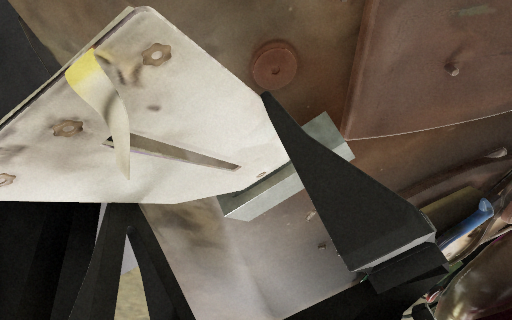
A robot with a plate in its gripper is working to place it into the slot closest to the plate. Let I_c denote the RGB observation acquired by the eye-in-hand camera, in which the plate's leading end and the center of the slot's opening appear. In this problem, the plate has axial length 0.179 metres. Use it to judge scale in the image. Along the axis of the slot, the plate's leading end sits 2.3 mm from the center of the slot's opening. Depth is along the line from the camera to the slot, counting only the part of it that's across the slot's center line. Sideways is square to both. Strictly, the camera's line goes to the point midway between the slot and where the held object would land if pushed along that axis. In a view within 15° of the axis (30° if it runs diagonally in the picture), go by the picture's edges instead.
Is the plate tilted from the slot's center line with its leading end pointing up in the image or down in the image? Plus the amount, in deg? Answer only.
6° up
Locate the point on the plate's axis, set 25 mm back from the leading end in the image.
x=253, y=171
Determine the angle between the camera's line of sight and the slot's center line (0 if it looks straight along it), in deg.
26
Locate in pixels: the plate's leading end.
x=266, y=174
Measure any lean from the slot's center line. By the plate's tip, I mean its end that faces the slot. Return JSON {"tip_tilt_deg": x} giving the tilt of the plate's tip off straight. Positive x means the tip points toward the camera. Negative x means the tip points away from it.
{"tip_tilt_deg": -7}
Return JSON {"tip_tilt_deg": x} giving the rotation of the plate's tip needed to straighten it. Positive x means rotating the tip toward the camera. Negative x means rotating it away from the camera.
{"tip_tilt_deg": 7}
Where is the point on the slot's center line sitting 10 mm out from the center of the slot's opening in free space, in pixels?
x=262, y=172
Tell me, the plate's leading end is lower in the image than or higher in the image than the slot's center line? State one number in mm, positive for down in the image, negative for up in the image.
0
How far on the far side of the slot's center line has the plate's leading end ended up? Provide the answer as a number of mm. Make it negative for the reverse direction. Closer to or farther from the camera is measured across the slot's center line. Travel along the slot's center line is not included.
0
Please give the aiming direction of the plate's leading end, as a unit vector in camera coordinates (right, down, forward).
[0.36, 0.10, 0.93]
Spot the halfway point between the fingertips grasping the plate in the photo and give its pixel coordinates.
x=191, y=152
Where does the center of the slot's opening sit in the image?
x=268, y=175
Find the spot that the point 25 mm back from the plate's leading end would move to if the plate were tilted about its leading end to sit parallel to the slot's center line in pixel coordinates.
x=250, y=165
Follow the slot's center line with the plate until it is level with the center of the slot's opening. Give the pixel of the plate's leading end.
x=267, y=174
